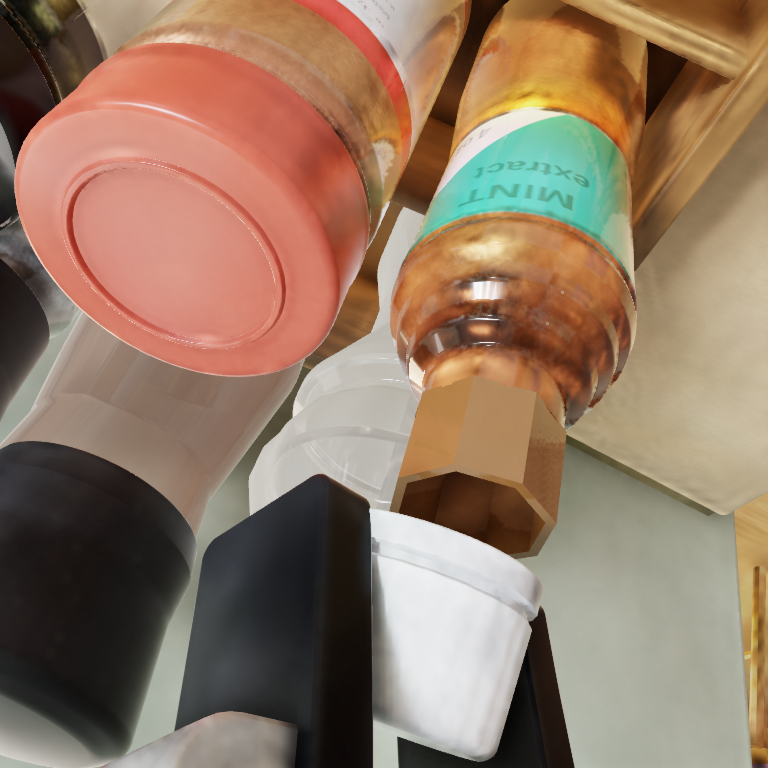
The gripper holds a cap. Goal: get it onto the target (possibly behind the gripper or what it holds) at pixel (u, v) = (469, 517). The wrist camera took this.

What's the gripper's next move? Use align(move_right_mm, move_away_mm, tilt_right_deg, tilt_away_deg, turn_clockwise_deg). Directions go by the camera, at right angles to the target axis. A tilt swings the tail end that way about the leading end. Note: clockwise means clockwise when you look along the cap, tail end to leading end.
align(4.7, 8.8, 4, -16, 0)

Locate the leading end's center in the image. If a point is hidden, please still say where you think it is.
(424, 554)

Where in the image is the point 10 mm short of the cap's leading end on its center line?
(400, 634)

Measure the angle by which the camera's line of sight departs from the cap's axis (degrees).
76

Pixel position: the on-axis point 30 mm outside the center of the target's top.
(426, 731)

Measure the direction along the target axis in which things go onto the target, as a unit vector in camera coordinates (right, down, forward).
[0.24, -0.71, 0.66]

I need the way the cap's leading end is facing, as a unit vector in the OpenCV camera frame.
[0.31, -0.85, 0.42]

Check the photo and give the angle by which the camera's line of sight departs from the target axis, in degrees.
57

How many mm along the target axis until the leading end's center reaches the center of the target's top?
12.5 mm

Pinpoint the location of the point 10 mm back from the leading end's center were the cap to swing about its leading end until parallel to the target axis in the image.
(406, 629)

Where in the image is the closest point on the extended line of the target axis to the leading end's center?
(453, 596)

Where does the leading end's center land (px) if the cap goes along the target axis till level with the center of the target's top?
(443, 474)
